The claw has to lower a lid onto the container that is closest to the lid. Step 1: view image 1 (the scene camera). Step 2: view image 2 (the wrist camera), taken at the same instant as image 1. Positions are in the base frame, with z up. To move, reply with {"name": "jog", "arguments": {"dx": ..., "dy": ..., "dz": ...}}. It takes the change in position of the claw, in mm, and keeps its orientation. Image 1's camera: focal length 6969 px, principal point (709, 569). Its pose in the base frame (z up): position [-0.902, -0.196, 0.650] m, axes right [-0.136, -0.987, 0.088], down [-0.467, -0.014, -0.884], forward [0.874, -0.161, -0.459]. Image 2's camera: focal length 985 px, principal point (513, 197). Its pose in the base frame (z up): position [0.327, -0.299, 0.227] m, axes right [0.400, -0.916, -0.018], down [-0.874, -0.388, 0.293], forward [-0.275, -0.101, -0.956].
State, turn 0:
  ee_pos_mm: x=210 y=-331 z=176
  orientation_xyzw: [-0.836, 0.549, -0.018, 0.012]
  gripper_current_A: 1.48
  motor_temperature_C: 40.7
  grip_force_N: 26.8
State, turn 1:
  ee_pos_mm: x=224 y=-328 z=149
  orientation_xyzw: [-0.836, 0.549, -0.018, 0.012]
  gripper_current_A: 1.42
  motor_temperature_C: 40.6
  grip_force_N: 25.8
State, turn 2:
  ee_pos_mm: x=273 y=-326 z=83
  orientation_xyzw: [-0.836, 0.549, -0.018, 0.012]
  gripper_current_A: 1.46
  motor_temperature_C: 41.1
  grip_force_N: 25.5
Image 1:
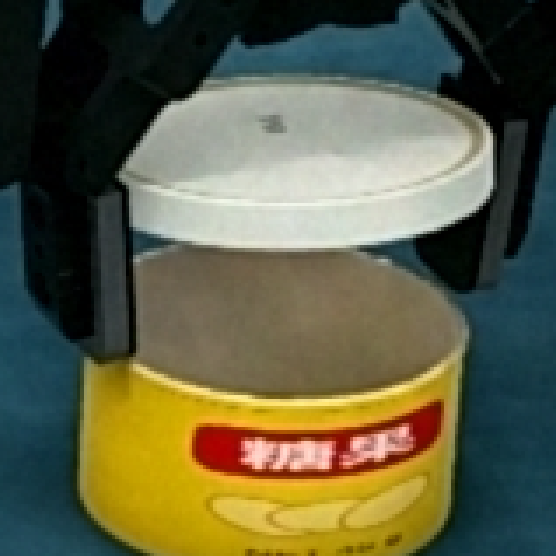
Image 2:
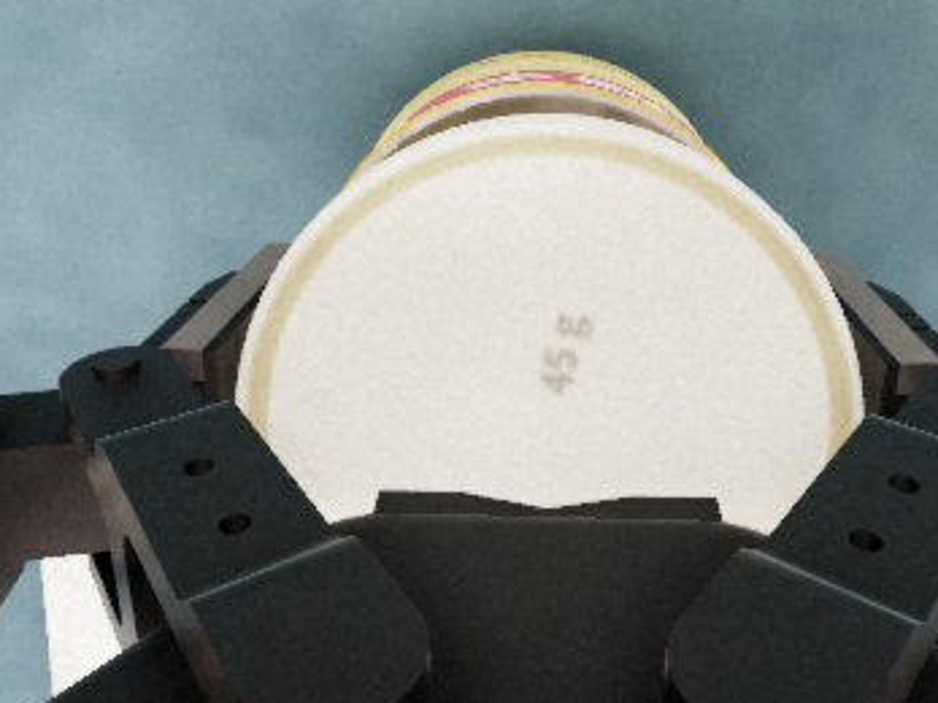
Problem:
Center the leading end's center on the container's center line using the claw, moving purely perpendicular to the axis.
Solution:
{"name": "jog", "arguments": {"dx": 1, "dy": 1, "dz": 0}}
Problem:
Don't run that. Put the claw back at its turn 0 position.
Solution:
{"name": "jog", "arguments": {"dx": -63, "dy": -5, "dz": 93}}
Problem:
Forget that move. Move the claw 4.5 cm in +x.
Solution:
{"name": "jog", "arguments": {"dx": 45, "dy": 0, "dz": 0}}
